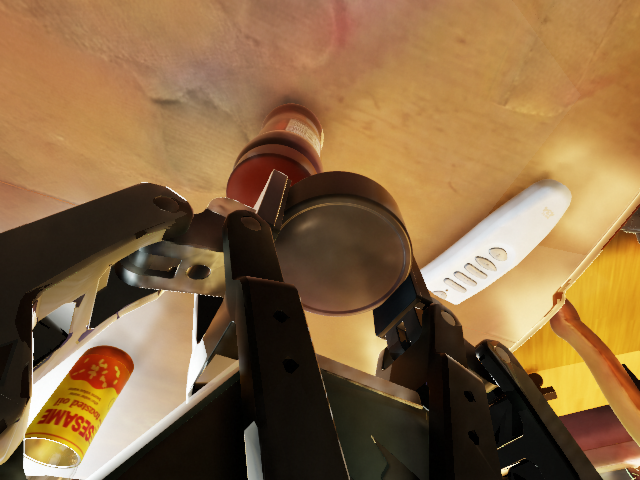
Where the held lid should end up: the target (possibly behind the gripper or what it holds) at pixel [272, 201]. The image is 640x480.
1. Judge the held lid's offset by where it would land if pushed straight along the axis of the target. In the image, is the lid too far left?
No
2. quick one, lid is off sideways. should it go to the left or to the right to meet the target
to the left
